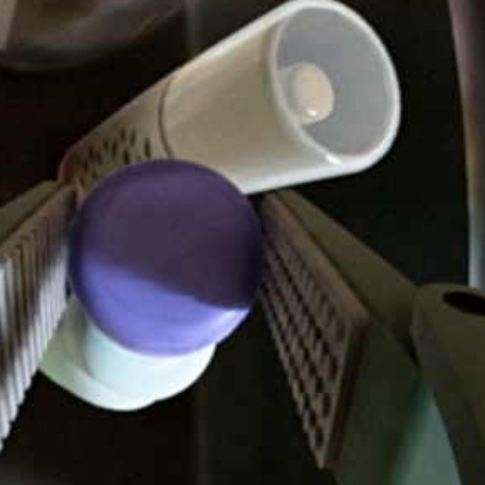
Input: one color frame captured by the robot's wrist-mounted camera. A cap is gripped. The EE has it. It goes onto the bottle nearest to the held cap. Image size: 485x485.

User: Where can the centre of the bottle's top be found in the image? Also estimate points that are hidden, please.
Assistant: [152, 326]

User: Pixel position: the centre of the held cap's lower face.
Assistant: [164, 266]

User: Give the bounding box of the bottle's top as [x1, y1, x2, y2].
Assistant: [79, 249, 218, 399]

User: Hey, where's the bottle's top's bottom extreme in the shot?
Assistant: [142, 400]

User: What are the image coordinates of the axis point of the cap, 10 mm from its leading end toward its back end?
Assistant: [165, 253]

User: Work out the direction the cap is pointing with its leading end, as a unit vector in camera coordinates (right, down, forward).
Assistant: [-0.04, 0.18, 0.98]

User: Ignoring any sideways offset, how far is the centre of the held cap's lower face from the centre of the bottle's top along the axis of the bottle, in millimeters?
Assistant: 10.9 mm

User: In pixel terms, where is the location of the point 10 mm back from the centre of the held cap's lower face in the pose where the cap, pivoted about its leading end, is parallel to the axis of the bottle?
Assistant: [184, 266]

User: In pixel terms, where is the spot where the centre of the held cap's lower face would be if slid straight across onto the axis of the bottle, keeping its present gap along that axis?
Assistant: [171, 330]

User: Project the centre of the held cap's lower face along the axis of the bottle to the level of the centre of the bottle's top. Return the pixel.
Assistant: [146, 266]

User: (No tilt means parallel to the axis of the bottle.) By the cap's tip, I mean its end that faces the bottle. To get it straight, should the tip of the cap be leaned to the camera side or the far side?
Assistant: Lean it 25.9° to the camera side.

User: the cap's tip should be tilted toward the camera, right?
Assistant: yes

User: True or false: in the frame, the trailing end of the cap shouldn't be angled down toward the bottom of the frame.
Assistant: False

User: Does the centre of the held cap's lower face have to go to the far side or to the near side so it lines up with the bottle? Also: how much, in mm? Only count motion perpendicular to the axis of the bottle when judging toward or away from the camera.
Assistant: far side, 3.7 mm

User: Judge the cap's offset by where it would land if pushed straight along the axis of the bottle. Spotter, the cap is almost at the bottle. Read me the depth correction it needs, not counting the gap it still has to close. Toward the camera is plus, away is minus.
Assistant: -3.7 mm
